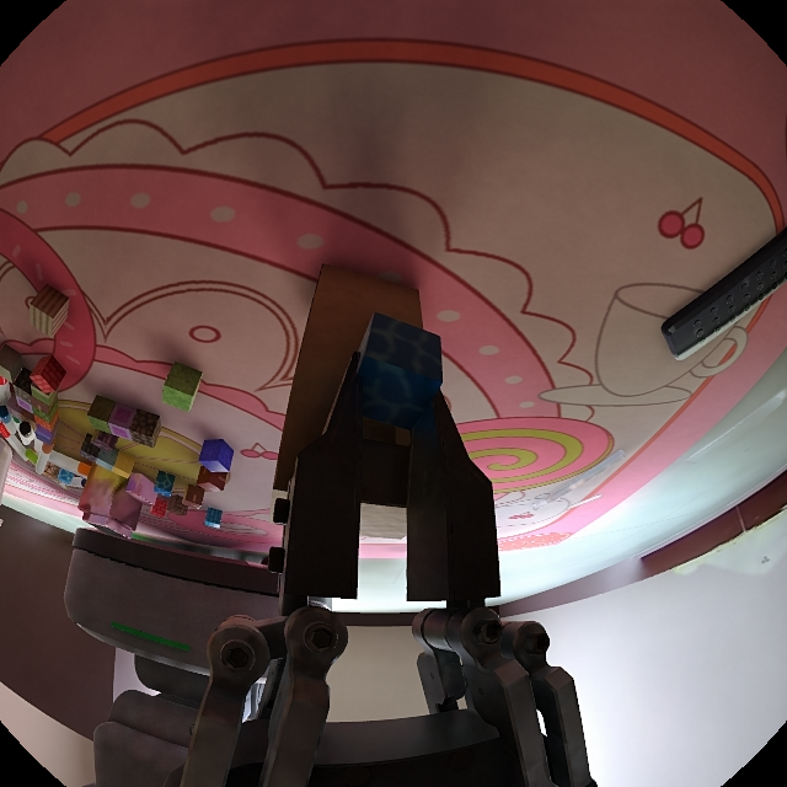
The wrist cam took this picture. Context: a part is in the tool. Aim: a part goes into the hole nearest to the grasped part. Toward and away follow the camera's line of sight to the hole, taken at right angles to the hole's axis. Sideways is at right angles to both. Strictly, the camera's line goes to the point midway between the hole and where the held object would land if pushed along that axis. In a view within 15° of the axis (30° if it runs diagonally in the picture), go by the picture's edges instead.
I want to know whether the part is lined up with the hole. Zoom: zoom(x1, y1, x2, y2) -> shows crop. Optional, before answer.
zoom(270, 310, 460, 500)
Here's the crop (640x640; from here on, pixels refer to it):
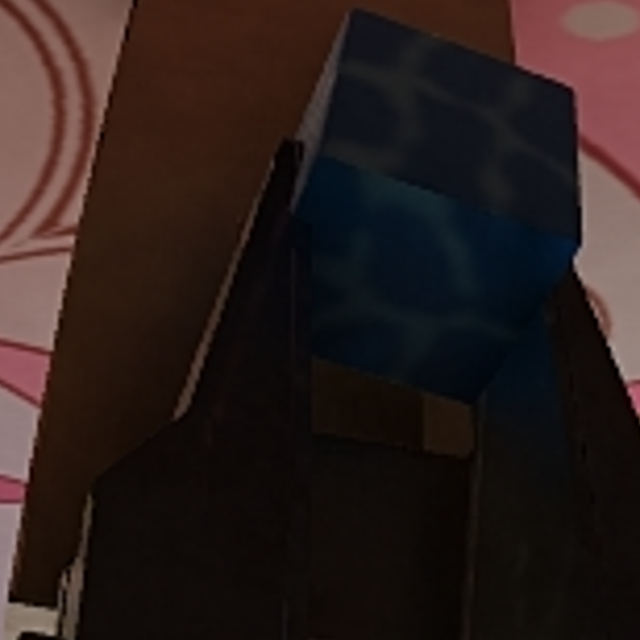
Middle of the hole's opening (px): (351, 330)
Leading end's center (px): (371, 288)
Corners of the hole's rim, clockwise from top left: (239, 211), (463, 260), (473, 458), (218, 414)
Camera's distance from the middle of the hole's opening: 10.6 cm
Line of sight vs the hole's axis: 39°
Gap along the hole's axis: 6 mm
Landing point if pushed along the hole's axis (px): (350, 328)
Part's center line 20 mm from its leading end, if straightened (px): (457, 128)
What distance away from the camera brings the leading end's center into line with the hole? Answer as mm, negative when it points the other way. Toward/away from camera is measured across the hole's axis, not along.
0
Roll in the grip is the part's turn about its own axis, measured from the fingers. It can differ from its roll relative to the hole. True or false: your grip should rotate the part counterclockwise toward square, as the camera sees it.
True
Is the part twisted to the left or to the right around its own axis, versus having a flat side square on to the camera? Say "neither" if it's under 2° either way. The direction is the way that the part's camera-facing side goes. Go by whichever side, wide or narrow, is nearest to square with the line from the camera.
Right
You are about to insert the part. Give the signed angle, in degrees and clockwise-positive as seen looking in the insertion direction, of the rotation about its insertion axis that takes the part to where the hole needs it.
-7°
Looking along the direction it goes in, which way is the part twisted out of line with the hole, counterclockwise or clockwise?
It's twisted 7° clockwise out of line.
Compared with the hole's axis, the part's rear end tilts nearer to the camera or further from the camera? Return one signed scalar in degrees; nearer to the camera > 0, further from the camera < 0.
-5
